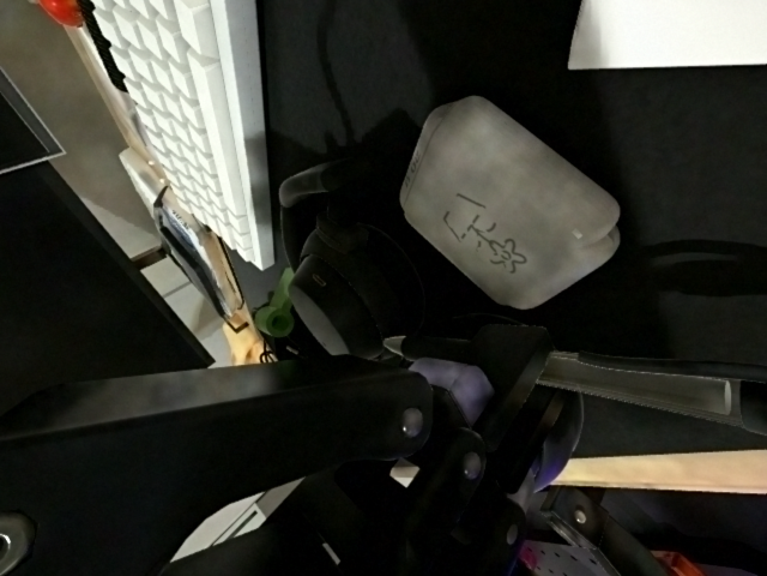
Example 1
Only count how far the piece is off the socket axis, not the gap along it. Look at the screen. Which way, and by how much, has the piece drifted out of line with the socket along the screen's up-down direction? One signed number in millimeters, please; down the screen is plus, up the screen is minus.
-6 mm
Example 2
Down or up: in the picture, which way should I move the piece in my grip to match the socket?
down
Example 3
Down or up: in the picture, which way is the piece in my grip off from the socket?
up
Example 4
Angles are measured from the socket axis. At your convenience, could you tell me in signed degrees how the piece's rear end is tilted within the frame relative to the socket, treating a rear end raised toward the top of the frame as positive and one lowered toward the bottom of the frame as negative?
+3°
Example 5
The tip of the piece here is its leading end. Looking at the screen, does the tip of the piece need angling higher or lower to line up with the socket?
Higher
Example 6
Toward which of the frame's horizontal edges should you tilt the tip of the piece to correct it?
Toward the top edge
